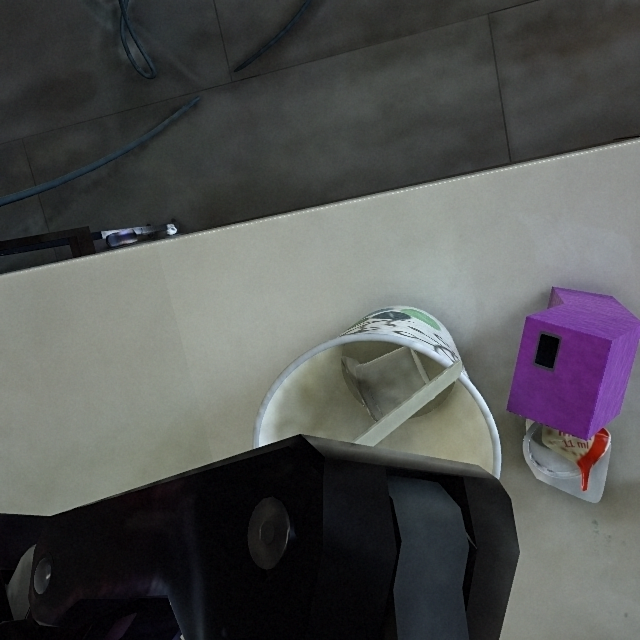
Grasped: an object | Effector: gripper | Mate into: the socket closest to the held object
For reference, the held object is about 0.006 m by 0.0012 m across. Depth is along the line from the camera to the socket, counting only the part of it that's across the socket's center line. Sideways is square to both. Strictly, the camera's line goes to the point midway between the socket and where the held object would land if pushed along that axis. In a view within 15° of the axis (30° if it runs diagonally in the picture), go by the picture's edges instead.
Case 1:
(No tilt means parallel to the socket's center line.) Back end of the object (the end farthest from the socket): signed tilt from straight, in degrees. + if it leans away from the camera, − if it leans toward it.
4.6°
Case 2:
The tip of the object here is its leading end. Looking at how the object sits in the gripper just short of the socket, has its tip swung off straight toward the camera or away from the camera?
Its tip has swung 4.6° toward the camera.
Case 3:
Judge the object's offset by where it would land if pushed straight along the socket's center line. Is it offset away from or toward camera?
Away
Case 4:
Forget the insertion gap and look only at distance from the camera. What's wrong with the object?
Too far from the camera.
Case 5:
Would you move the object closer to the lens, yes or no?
Yes
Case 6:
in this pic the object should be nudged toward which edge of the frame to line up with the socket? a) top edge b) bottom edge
b
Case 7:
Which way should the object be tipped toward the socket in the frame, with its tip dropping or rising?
dropping
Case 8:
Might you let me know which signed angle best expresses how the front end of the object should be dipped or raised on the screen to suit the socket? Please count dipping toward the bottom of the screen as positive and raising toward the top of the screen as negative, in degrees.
+9.4°
